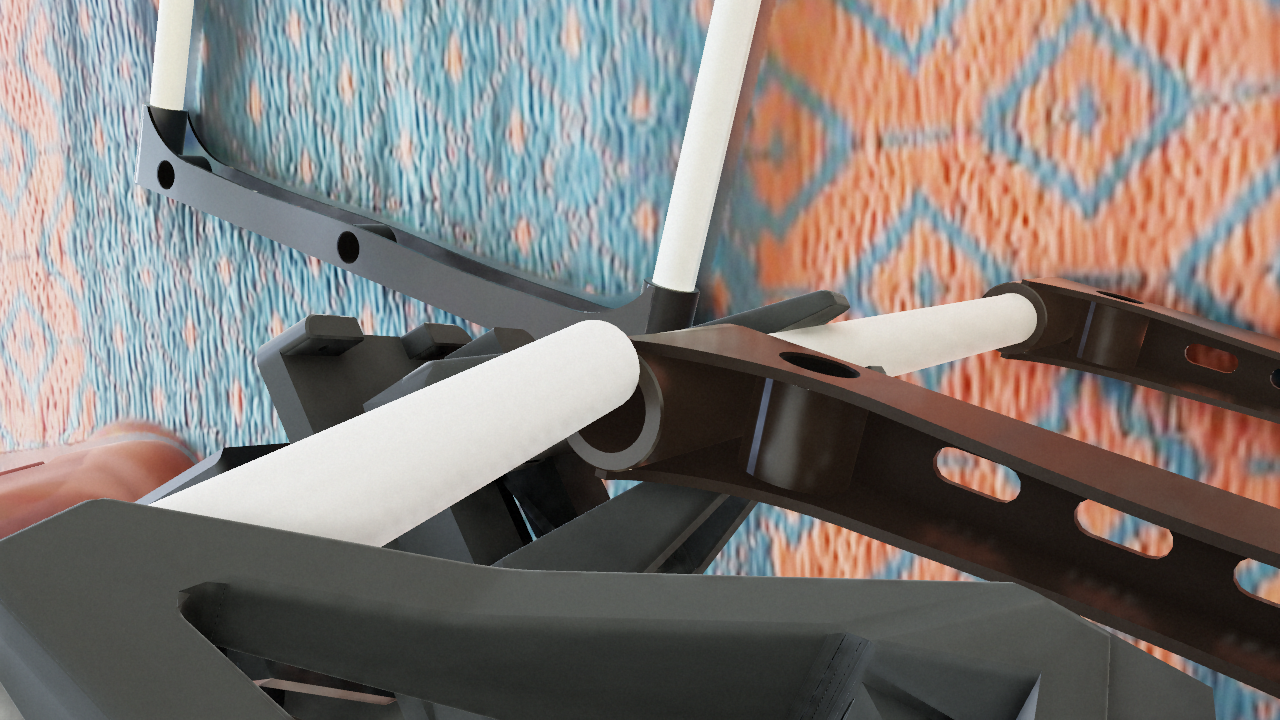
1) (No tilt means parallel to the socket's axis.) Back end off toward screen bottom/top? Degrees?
Toward screen bottom, 9°
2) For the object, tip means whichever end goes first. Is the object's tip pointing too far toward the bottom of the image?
No
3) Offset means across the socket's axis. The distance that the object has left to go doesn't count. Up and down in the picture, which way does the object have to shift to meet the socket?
Down
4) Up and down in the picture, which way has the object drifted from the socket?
Up
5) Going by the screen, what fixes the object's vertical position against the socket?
Bring it lower
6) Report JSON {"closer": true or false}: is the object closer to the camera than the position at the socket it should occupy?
{"closer": true}
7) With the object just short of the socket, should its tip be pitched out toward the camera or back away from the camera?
Out toward the camera
